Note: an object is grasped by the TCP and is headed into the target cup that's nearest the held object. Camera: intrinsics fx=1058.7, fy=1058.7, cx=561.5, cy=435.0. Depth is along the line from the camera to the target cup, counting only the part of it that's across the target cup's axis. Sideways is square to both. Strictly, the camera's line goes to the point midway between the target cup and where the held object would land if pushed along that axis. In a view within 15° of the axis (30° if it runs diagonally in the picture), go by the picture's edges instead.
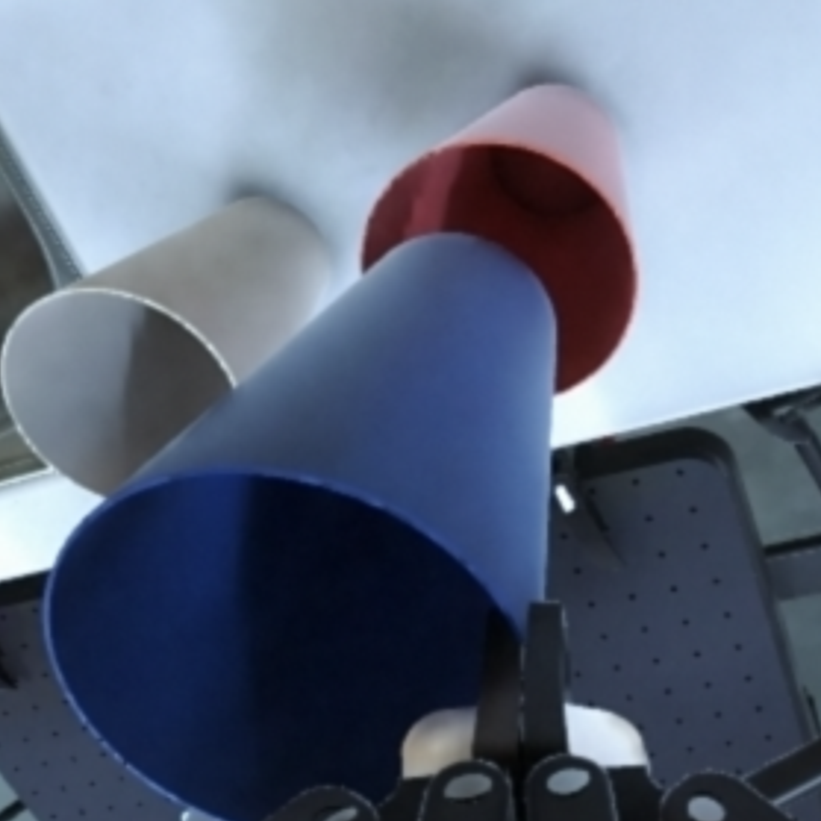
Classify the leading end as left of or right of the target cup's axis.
Left

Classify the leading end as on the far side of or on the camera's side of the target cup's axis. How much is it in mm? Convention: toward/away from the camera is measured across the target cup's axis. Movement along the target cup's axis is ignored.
6.9 mm to the far side

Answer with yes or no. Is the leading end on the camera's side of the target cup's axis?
No
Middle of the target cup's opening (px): (497, 280)
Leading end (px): (459, 324)
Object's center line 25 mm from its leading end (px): (441, 360)
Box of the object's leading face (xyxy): [364, 231, 555, 408]
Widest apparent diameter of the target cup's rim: 276 px
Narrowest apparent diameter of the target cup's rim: 251 px
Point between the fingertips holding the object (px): (533, 654)
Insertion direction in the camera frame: [0.11, -0.50, 0.86]
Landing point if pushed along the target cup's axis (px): (474, 291)
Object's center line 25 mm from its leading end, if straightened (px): (441, 360)
